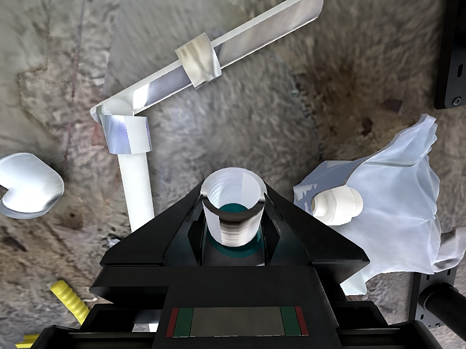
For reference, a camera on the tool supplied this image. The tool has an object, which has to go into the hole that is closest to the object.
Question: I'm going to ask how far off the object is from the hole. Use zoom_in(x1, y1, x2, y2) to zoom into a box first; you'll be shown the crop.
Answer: zoom_in(170, 170, 270, 270)
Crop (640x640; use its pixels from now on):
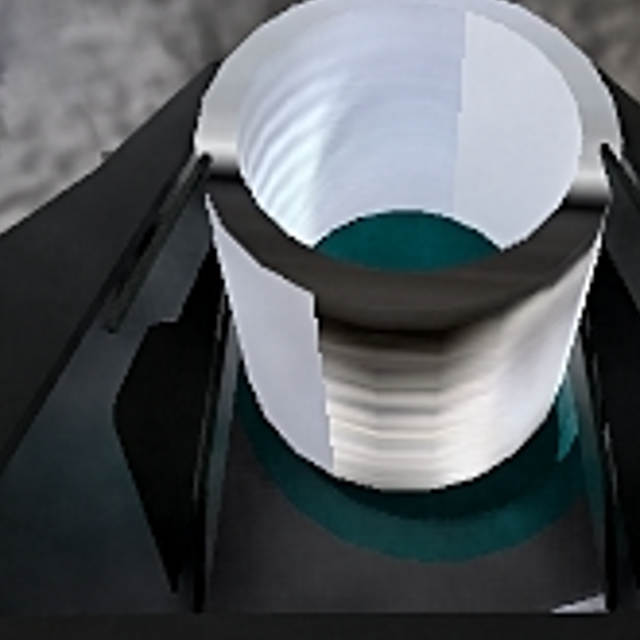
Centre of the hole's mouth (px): (428, 344)
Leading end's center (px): (405, 320)
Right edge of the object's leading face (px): (568, 343)
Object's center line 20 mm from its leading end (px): (406, 237)
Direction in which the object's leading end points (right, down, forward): [-0.01, 0.72, 0.69]
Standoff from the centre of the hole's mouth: 6.6 mm
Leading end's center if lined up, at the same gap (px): (432, 321)
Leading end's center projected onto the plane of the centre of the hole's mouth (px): (402, 342)
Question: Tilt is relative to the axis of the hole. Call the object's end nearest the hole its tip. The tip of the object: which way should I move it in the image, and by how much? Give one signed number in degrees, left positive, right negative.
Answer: 3°
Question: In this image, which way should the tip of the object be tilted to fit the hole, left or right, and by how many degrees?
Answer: Left, 3 degrees
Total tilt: 3°
